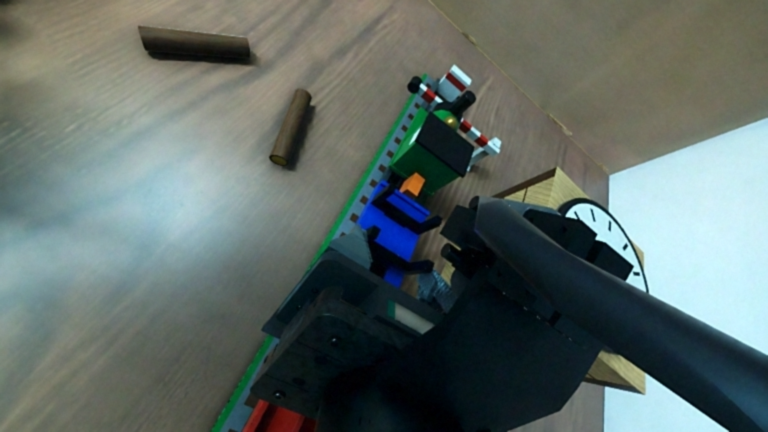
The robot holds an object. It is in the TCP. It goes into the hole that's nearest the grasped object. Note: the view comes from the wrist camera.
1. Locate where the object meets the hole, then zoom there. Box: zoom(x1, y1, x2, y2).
zoom(340, 210, 440, 310)
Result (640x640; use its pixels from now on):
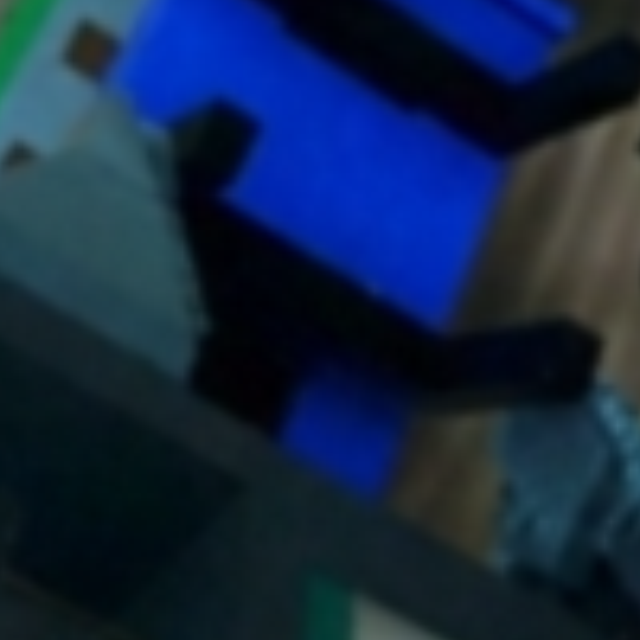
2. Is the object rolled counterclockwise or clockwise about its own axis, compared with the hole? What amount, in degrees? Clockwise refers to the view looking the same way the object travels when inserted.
counterclockwise, 1°
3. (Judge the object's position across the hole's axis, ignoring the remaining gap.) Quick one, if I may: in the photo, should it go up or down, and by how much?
Down, 7.2 mm
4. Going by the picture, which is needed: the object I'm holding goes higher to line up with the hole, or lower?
lower
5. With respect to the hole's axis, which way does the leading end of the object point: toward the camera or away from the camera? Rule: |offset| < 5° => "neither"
neither
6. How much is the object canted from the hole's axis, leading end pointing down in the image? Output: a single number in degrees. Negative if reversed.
-3
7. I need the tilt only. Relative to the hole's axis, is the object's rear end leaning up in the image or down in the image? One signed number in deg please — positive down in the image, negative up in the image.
3
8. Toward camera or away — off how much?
5.4 mm away from the camera.
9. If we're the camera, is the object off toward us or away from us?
away from us
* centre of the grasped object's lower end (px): [241, 296]
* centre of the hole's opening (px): [217, 364]
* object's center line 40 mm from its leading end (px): [394, 256]
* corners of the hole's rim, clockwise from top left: [163, 289], [300, 371], [272, 438], [131, 356]
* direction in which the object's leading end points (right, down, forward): [-0.44, 0.24, 0.87]
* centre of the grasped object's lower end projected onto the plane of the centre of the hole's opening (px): [235, 298]
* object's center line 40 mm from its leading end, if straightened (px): [394, 237]
